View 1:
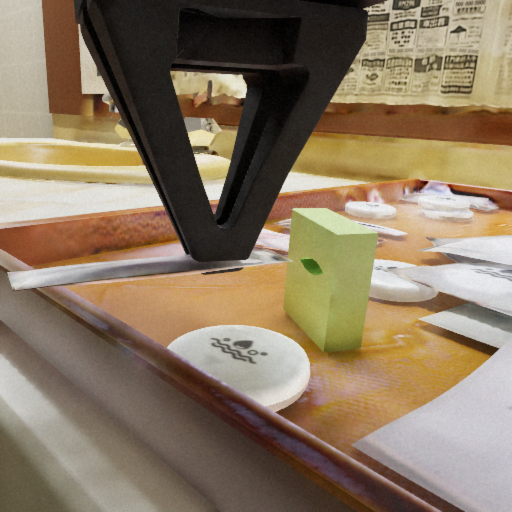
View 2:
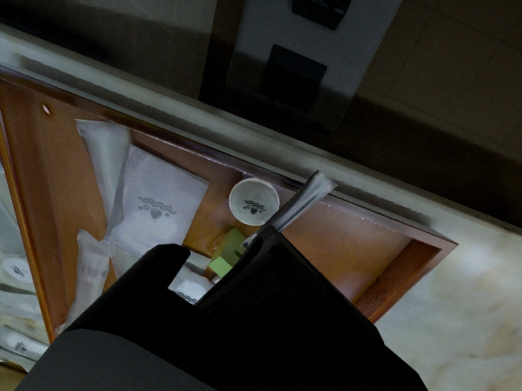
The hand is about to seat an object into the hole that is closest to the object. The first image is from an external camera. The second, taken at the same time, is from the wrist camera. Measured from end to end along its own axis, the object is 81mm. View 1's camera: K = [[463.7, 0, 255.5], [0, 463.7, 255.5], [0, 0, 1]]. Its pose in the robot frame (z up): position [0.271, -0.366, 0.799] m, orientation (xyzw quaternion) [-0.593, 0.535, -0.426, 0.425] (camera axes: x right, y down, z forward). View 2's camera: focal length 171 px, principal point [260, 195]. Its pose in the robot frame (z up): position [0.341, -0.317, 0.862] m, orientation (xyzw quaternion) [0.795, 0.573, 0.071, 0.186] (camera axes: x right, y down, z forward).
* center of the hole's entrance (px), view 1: [311, 265]
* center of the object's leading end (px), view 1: [281, 254]
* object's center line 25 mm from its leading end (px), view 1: [211, 261]
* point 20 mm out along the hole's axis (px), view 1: [257, 269]
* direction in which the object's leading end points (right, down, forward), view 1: [0.90, -0.09, 0.44]
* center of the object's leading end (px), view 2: [247, 251]
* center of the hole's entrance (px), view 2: [239, 255]
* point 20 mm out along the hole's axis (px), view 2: [257, 243]
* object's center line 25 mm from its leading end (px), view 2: [269, 231]
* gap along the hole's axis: 12.2 mm
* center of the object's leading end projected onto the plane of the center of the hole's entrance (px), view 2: [237, 258]
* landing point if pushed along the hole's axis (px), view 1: [314, 253]
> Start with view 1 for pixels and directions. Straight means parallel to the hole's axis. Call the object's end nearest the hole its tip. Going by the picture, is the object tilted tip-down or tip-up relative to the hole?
tip-up
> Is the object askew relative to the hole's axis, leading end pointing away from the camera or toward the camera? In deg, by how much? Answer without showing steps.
6° away
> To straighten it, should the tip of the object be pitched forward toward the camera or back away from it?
The tip should be pitched forward toward the camera.
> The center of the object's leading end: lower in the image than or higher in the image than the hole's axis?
higher
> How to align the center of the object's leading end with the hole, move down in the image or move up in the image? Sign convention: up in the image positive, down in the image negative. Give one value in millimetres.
-4.3
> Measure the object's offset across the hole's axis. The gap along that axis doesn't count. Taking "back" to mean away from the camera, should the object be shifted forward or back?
back
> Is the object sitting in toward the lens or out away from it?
in
